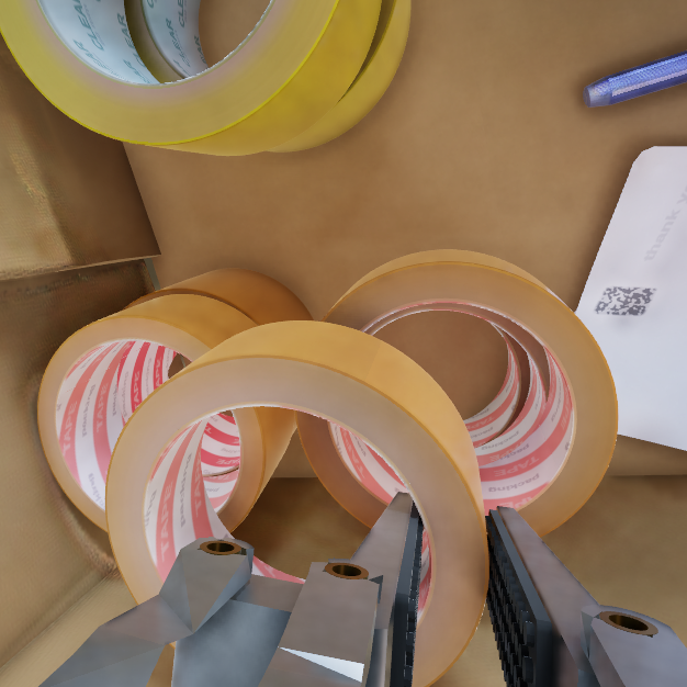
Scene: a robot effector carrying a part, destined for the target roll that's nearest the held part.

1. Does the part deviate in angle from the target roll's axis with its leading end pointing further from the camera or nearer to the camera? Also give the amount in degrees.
0°
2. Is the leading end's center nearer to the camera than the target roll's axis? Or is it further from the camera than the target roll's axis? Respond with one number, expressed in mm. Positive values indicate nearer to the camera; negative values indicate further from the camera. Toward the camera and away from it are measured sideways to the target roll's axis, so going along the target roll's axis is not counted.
-24
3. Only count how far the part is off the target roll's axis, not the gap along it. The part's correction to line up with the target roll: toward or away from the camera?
Toward
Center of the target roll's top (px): (444, 416)
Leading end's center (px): (310, 476)
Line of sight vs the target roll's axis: 23°
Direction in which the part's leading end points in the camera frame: [0.27, -0.20, 0.94]
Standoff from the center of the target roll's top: 19 mm
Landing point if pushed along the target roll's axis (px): (322, 449)
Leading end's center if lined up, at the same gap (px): (444, 441)
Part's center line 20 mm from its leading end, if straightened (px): (294, 511)
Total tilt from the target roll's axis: 0°
